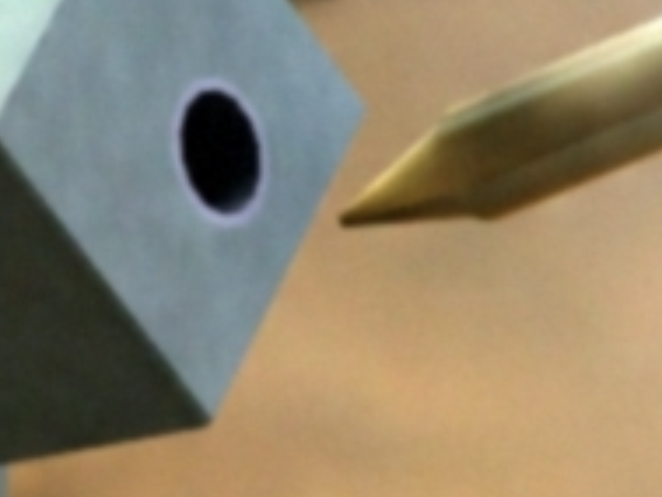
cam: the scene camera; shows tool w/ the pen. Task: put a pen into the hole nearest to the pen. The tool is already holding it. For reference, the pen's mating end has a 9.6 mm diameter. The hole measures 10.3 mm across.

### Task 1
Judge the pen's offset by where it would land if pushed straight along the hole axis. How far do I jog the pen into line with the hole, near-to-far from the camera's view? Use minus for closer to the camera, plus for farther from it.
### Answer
+6.0 mm
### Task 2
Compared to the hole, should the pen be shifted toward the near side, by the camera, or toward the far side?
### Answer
Toward the far side, 6.0 mm.
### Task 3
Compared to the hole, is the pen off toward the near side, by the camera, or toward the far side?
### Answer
Toward the near side, 6.0 mm.
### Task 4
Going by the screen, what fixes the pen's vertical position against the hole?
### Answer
Bring it higher
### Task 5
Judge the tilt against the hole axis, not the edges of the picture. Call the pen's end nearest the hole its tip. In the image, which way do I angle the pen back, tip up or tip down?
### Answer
Tip up
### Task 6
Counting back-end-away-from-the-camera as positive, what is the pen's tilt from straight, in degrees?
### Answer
4 degrees
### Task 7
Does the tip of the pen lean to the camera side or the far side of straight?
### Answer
It leans to the camera side, by 4°.
